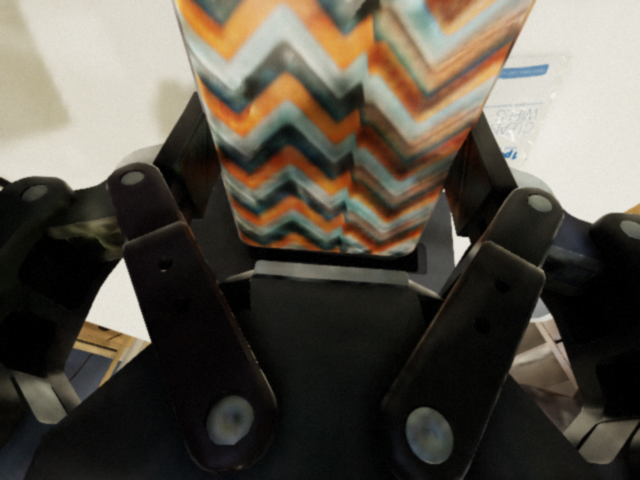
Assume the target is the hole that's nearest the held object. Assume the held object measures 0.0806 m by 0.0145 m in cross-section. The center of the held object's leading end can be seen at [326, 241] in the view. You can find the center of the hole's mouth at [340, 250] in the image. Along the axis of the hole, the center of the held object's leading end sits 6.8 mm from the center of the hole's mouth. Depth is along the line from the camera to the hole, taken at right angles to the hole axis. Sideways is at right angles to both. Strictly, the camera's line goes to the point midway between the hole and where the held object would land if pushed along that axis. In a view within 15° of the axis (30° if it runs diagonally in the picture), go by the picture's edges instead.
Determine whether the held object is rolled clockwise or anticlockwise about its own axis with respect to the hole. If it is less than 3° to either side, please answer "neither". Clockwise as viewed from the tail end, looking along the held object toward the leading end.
neither
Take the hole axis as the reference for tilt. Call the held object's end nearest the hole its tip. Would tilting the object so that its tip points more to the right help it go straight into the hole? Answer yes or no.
no
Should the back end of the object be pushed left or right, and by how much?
Right, 10.0°
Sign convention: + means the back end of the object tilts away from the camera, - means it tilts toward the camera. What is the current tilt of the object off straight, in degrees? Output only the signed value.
+16.5
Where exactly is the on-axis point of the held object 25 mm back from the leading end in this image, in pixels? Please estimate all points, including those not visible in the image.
[329, 204]
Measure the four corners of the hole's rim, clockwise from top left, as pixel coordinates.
[261, 228], [417, 244], [418, 272], [257, 257]
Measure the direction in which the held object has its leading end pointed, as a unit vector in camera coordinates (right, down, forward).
[-0.04, 0.61, 0.79]
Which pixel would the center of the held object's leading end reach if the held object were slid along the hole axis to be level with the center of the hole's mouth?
[324, 245]
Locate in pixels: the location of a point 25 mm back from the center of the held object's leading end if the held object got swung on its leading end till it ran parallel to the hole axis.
[333, 221]
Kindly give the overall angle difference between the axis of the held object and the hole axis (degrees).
19.2
